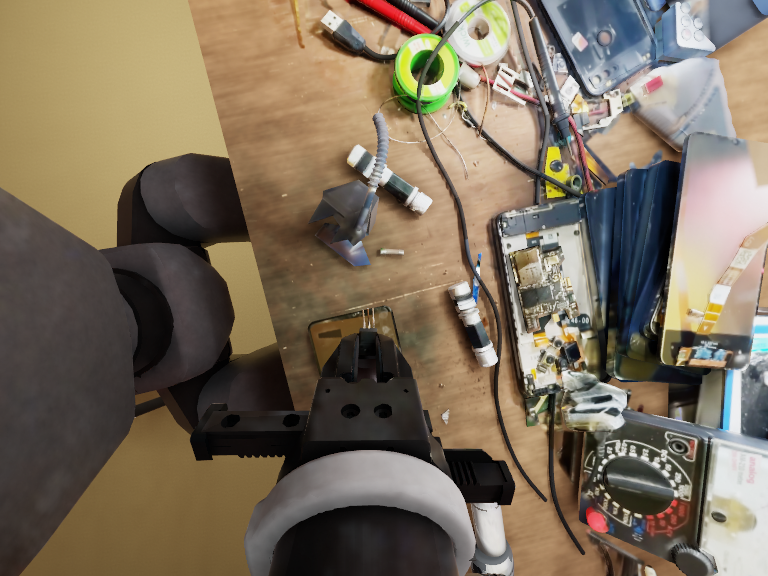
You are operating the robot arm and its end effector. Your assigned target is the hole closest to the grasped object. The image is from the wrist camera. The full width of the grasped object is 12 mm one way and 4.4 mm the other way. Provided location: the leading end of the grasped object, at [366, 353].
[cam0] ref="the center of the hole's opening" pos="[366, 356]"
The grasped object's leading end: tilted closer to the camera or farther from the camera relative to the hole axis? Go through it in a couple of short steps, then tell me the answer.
If it were straight, the grasped object would be seen about 54° from end-on
It's seen about 57° from end-on
Its tail end leans 57 - 54 = 3° farther from the camera, so its leading end points closer to the camera
Answer: Closer
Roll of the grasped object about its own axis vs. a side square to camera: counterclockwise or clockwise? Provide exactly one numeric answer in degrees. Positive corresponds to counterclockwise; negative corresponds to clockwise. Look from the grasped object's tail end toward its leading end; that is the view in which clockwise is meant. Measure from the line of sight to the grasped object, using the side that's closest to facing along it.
1
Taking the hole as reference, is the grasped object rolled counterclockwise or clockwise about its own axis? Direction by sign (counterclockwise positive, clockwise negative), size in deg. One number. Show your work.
Across its leading end, its midline runs from [357, 353] to [375, 353]
Matched to the hole, that would run from [357, 353] to [375, 353]
So it's rolled about 0°
Answer: 0
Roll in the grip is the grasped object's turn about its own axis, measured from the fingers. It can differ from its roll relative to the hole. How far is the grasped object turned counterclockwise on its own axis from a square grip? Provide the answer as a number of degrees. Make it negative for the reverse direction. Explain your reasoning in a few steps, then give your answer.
Across its leading end, its midline runs from [357, 353] to [375, 353]
Square in the fingers, that would run from [357, 353] to [375, 353]
So it's rolled about 0°
Answer: 0
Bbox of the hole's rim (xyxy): [356, 354, 376, 359]
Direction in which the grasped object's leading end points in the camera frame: [-0.05, 0.93, 0.35]
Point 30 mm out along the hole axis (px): [366, 314]
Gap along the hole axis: 1.2 mm
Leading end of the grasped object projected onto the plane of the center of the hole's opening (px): [366, 355]
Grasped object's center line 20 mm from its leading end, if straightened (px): [366, 326]
